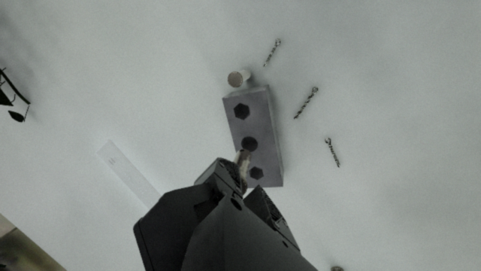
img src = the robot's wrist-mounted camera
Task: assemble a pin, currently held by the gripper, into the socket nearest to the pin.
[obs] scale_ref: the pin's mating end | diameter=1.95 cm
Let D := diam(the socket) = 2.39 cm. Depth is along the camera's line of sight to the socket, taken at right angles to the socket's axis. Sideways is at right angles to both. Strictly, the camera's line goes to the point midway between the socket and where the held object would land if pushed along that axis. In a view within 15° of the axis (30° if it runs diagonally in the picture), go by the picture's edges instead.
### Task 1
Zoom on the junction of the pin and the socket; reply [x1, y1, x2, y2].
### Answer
[200, 110, 300, 210]
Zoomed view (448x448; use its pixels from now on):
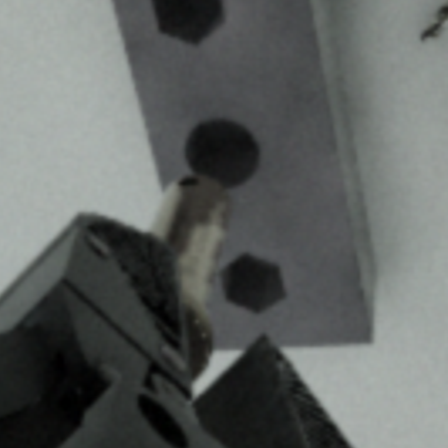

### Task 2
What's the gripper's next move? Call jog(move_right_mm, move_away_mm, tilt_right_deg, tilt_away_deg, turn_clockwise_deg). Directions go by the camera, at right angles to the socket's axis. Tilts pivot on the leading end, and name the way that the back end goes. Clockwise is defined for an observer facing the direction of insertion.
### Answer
jog(0.2, 1.5, -2, 4, 0)
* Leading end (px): (197, 206)
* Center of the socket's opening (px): (221, 153)
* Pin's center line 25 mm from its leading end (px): (181, 250)
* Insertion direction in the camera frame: [0.23, -0.38, 0.89]
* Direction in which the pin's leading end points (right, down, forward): [0.18, -0.34, 0.92]
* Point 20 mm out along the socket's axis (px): (209, 182)
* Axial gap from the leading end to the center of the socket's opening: 37.2 mm
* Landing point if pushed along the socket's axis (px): (223, 149)
